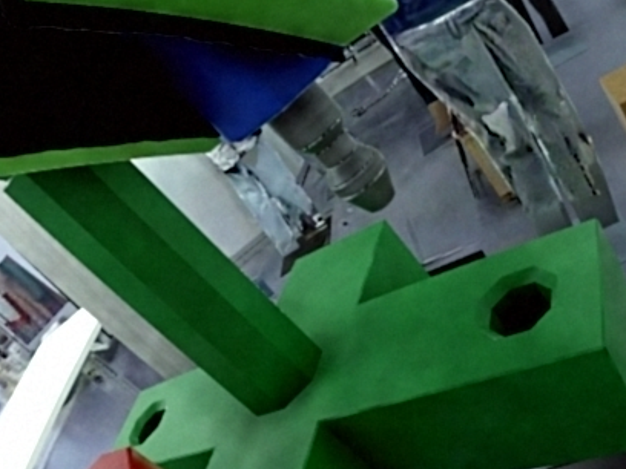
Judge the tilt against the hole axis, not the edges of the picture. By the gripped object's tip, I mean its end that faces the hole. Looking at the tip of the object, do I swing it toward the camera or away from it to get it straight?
Away
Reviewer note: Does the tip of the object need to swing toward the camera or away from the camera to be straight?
The tip needs to swing 2° away from the camera.
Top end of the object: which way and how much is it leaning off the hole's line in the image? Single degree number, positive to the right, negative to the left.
-2°
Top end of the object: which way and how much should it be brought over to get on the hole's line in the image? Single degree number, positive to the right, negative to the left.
2°
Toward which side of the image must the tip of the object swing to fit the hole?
Left
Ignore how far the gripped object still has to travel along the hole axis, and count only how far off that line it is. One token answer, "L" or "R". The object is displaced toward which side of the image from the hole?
L
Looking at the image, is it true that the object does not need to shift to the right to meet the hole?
No
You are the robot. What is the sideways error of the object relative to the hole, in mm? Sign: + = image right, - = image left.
-5.8 mm
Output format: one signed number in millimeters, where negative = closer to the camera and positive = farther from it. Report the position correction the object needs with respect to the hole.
-2.4
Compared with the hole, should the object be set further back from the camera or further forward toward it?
Further forward
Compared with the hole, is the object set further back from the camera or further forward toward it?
Further back
